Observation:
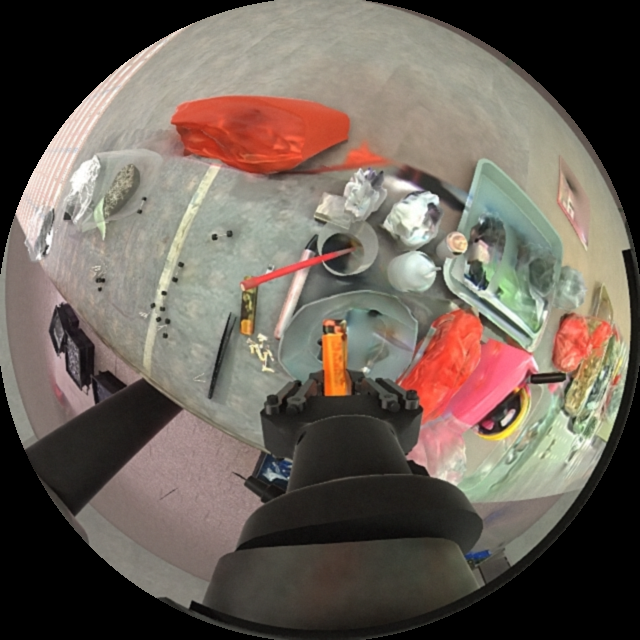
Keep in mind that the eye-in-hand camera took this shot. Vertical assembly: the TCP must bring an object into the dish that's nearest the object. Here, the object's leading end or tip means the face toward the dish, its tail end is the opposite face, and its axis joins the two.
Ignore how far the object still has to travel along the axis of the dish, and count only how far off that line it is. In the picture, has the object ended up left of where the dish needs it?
Yes

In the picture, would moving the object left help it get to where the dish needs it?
No

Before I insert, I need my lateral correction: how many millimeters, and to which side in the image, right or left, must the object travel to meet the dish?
20 mm, right
